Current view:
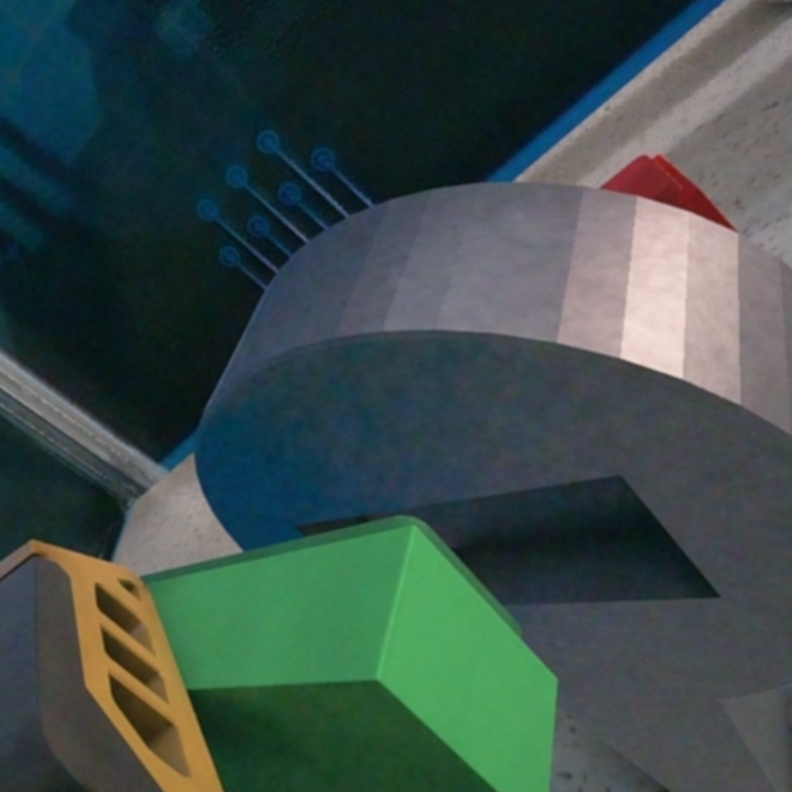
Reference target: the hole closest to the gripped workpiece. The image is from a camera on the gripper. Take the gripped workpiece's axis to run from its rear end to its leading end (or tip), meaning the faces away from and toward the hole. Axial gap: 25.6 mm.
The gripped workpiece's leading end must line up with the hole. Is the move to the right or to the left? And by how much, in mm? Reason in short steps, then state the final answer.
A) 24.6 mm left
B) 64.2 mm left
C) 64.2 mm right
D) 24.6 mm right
Leading end at (303, 601), hole at (478, 557)
Gap along the axis ≈ 25.6 mm
Pushed straight in, it lands at (349, 468)
Its miss has a component of 147.4 px to the left
Scale that way ≈ 5.98 px/mm
Offset = 147.4 / 5.98 = 24.6 mm
=> D
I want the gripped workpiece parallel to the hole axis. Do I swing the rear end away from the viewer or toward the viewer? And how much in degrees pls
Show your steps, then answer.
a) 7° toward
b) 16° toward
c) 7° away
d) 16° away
If it were straight, the gripped workpiece would be seen about 68° from end-on
It's seen about 61° from end-on
Its rear end leans 68 - 61 = 7° toward the viewer, so its leading end points away from the viewer
=> c
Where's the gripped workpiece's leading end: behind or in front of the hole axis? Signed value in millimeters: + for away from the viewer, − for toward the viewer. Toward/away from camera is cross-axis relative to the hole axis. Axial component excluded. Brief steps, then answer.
Leading end at (303, 601), hole at (478, 557)
Gap along the axis ≈ 25.6 mm
Pushed straight in, it lands at (349, 468)
Its miss has a component of 48.7 px toward the viewer
Scale that way ≈ 2.96 px/mm
Offset = 48.7 / 2.96 = 16.5 mm
=> -16.5
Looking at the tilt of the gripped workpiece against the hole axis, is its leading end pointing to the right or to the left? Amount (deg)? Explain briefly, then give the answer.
Leading end at (303, 601)
20 mm back along its center line: (261, 727)
If it were straight, that would be at (258, 731)
The difference has a component of 2.8 px to the right
At about 7.44 px/mm, that's 2.8 / 7.44 = 0.4 mm
Its rear end leans asin(0.4 / 20) = 1° that way, so its leading end points to the left
=> 1° left
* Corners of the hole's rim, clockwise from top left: (292, 526), (621, 474), (722, 598), (387, 609)
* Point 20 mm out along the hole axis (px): (456, 662)
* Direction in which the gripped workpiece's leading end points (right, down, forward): [0.37, -0.67, 0.64]
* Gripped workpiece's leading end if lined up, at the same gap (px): (449, 694)
